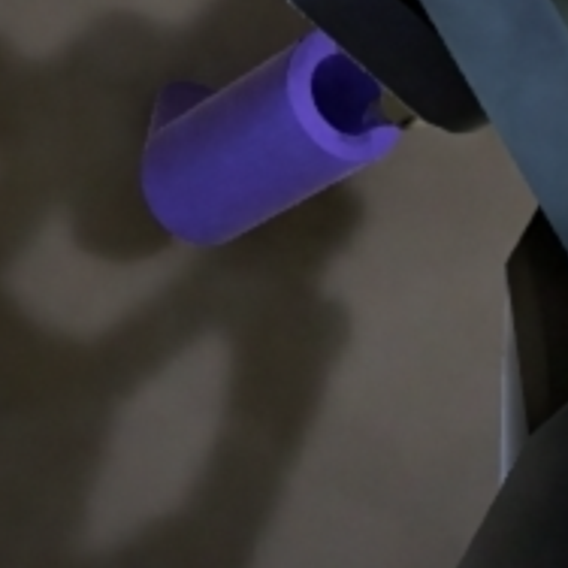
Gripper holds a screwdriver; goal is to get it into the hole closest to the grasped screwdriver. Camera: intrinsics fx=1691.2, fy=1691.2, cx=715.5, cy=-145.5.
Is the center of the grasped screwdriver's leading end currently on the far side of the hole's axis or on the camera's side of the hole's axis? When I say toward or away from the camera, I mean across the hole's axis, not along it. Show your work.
Leading end at (364, 123), hole at (347, 94)
Gap along the axis ≈ 6.5 mm
Pushed straight in, it lands at (341, 137)
Its miss has a component of 26.4 px towards the camera
Scale that way ≈ 4.52 px/mm
Offset = 26.4 / 4.52 = 5.8 mm
Final answer: camera's side

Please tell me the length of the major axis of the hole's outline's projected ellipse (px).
86

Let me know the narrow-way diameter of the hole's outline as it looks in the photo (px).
65

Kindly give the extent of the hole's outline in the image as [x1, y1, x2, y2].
[310, 53, 382, 135]

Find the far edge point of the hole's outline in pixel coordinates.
(375, 78)

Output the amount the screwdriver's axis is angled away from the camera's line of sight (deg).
38

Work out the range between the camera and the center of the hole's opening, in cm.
29.8 cm

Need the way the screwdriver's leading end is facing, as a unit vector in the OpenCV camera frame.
[-0.70, 0.38, 0.61]

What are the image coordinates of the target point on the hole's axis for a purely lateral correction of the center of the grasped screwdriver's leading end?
(370, 80)
